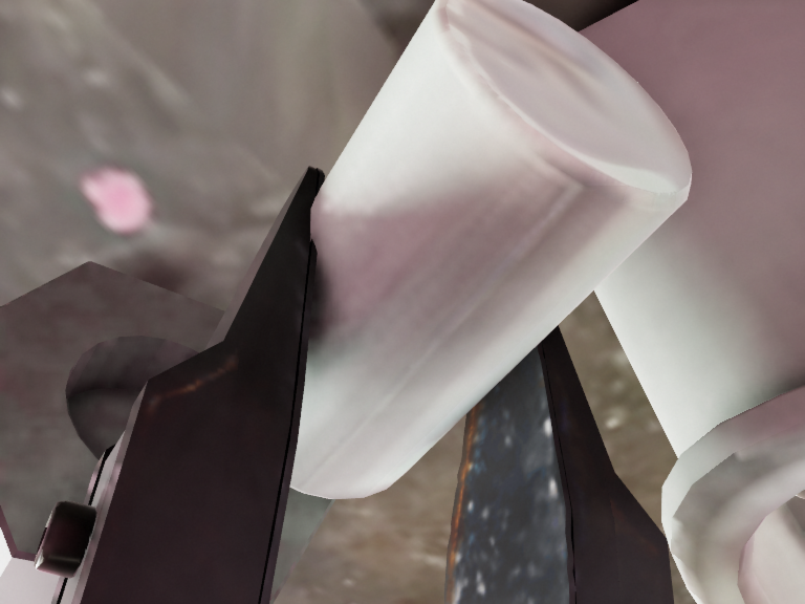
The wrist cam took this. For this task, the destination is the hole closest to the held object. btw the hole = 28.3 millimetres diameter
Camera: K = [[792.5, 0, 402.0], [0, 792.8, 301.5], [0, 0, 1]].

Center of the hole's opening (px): [170, 411]
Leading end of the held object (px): [317, 404]
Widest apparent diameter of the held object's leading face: 220 px
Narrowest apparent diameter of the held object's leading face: 164 px
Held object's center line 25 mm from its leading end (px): [417, 279]
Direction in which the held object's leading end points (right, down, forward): [-0.50, 0.61, 0.61]
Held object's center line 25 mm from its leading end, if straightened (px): [429, 263]
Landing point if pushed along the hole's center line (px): [250, 488]
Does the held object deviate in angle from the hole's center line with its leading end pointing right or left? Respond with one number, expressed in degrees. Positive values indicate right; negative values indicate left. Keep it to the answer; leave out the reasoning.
1
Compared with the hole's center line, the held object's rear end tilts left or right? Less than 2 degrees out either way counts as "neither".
neither
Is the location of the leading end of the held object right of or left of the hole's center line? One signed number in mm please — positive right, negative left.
15.3
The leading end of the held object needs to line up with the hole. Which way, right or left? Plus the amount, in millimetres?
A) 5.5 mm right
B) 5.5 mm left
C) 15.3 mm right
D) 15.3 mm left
D
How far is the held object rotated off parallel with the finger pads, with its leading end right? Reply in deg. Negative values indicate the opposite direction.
-1
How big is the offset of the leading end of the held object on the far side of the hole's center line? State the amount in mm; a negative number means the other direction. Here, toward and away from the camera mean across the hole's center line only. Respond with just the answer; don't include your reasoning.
-3.6
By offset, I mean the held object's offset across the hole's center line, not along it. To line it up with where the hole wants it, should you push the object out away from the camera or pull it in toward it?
Push out
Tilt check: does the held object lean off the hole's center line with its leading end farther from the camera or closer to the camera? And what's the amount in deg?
10 degrees farther
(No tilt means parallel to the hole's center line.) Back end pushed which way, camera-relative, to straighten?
Away from the camera.
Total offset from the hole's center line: 15.7 mm
